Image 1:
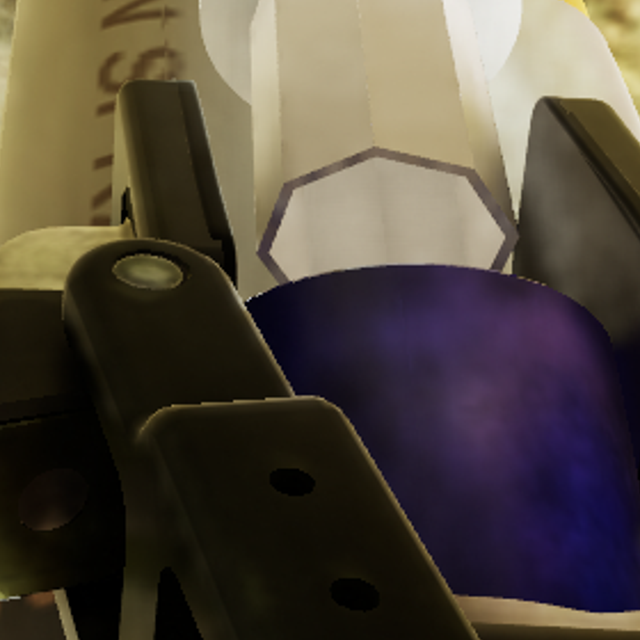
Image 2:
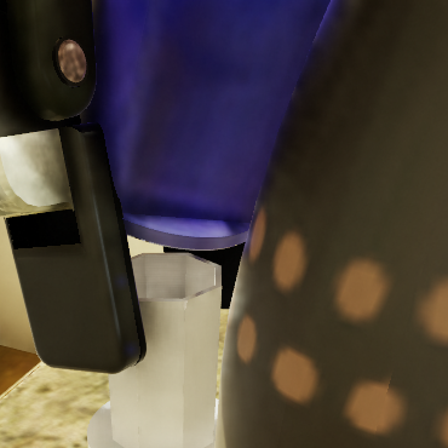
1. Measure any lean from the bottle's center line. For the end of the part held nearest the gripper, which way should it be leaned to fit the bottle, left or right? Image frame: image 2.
left
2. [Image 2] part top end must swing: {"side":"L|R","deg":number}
{"side":"L","deg":13.9}
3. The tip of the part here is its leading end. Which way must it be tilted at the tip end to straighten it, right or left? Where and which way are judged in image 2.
right
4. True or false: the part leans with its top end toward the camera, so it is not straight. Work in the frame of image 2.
True
